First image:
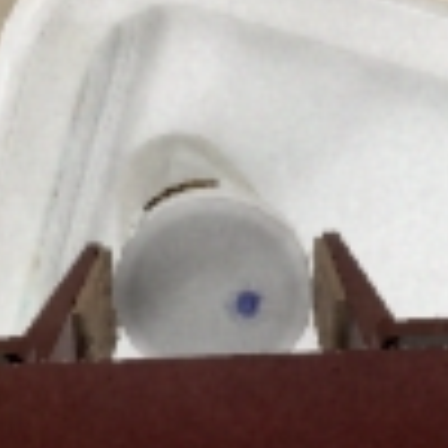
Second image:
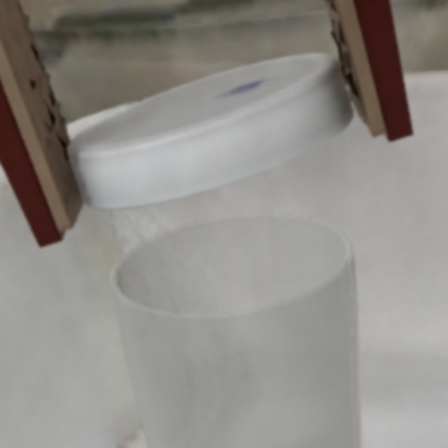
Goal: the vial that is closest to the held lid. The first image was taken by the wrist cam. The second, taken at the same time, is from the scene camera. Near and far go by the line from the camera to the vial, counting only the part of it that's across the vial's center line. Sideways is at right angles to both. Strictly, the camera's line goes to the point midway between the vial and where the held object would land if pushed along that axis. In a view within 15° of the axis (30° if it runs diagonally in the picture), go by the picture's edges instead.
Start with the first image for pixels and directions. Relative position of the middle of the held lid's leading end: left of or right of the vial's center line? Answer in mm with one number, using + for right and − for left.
0.1
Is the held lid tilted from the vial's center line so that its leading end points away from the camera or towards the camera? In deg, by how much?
away, 8.6 deg
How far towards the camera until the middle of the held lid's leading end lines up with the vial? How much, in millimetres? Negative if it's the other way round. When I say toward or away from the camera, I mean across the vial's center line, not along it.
0.0
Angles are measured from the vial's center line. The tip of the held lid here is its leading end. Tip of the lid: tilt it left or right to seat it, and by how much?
Left by 7.5°
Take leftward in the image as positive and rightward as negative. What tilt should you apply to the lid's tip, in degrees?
7.5°
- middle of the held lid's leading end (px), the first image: [213, 281]
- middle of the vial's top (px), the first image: [201, 253]
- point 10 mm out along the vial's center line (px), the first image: [207, 269]
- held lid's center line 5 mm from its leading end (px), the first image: [212, 289]
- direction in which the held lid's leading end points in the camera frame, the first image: [0.06, -0.25, 0.97]
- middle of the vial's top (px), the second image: [230, 259]
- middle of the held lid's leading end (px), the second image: [216, 155]
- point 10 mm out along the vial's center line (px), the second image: [222, 201]
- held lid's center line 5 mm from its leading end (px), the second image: [206, 125]
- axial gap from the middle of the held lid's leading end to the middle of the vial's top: 17.5 mm
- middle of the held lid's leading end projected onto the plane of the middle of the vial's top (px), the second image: [230, 258]
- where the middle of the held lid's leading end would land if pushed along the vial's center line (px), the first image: [202, 253]
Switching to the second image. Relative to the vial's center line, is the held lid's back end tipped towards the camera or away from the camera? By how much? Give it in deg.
away, 6.3 deg
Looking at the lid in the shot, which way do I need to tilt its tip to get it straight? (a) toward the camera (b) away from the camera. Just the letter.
b
